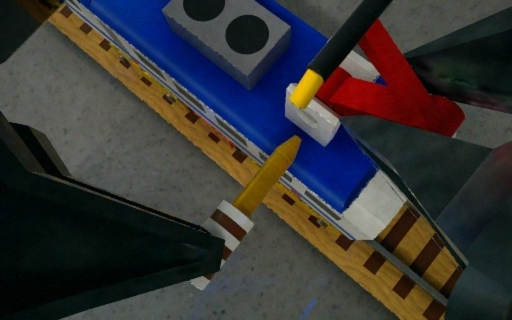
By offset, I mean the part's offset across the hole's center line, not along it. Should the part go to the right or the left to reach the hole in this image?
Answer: The left
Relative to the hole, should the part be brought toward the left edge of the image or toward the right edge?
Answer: It should be brought toward the left edge.
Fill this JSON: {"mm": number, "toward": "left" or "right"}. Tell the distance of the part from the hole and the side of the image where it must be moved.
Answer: {"mm": 2.1, "toward": "left"}
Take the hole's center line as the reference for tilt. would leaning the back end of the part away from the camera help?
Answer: yes
